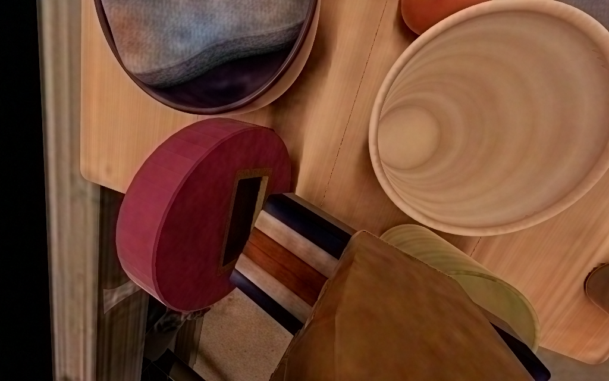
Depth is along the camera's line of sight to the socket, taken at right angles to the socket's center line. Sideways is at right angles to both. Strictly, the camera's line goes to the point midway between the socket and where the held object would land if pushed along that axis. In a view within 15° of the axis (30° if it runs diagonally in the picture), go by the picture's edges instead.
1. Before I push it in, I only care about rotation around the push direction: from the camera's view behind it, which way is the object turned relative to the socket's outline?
Clockwise
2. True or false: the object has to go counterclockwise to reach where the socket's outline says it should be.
True.
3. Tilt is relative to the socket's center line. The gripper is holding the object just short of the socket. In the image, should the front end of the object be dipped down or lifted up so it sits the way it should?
down
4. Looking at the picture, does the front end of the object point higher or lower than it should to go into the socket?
higher
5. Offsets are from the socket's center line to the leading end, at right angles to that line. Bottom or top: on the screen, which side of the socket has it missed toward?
bottom
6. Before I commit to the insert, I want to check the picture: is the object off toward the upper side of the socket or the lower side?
It's off toward the lower side in the picture.
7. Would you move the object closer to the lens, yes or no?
No
